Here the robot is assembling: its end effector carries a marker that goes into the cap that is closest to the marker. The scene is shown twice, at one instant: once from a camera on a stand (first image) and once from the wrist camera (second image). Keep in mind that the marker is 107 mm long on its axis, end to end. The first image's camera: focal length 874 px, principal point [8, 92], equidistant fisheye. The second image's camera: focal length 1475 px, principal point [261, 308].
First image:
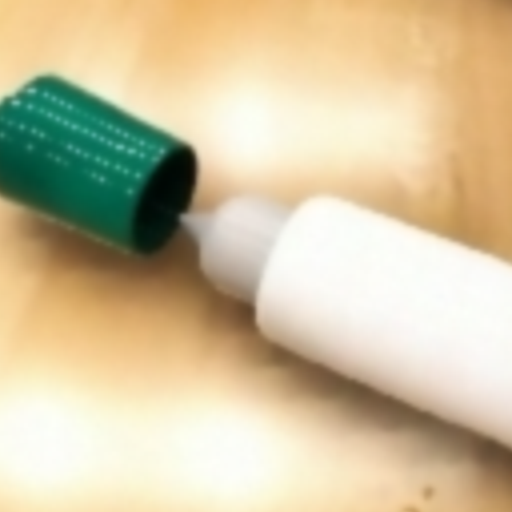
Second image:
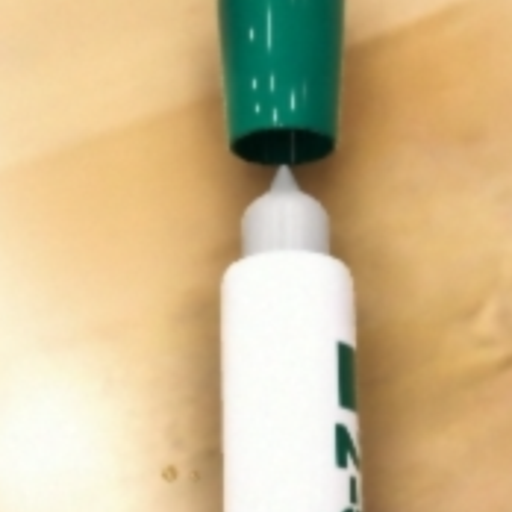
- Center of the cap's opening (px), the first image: [165, 201]
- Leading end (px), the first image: [180, 218]
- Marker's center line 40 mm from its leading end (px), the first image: [488, 345]
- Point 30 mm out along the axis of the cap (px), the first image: [388, 304]
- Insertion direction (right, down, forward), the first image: [-0.73, -0.32, 0.60]
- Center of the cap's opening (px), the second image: [283, 147]
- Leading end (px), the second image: [283, 166]
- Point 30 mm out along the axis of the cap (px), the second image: [286, 361]
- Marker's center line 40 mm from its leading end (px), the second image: [291, 452]
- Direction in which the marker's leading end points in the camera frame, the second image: [-0.02, -0.95, 0.31]
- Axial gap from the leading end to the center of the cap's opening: 2 mm
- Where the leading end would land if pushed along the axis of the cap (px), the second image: [283, 152]
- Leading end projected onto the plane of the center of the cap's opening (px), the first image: [166, 211]
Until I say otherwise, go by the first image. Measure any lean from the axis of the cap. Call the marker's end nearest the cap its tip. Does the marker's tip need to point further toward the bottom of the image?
No
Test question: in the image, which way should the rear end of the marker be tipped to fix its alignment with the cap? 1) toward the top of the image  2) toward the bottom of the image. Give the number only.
2
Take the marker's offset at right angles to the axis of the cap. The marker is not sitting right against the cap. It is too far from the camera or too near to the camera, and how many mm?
Too far from the camera, by 1 mm.
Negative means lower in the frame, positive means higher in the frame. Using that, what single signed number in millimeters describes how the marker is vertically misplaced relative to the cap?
-1 mm
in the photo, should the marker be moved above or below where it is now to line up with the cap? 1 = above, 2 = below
1
